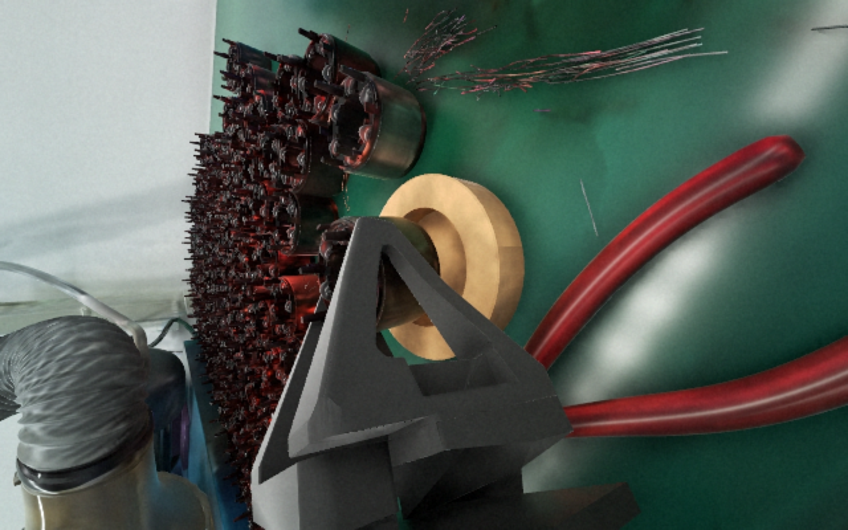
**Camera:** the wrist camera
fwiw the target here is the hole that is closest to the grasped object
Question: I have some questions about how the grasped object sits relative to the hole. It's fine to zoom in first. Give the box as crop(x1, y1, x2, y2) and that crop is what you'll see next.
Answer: crop(280, 170, 510, 400)
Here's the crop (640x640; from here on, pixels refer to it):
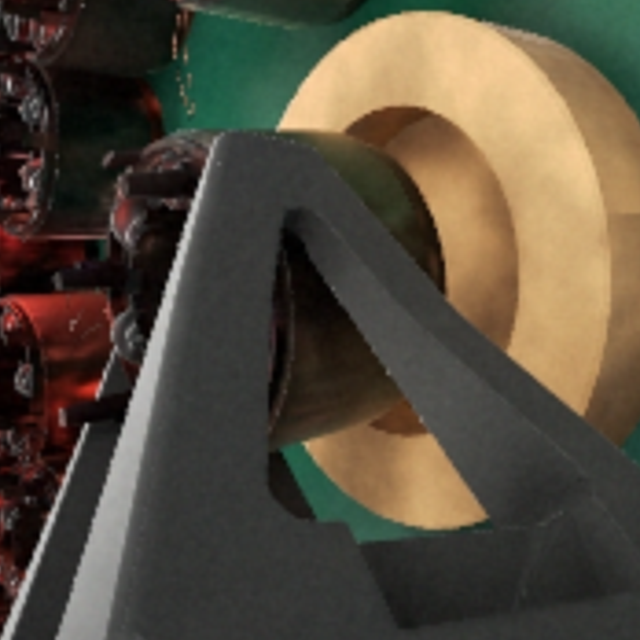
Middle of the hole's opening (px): [391, 271]
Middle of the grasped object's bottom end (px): [349, 276]
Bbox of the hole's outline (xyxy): [294, 105, 518, 436]
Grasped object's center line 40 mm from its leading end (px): [128, 306]
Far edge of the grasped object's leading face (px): [272, 279]
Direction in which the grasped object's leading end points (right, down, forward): [0.73, -0.10, 0.68]
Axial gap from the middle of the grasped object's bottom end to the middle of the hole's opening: 2.8 mm
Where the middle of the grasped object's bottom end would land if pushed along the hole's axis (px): [362, 275]
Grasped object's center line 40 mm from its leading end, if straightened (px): [128, 286]

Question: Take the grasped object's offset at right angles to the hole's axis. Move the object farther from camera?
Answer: No

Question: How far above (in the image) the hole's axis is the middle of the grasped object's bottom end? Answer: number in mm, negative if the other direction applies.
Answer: -0.5

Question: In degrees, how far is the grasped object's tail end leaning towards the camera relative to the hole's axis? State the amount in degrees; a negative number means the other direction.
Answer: -1
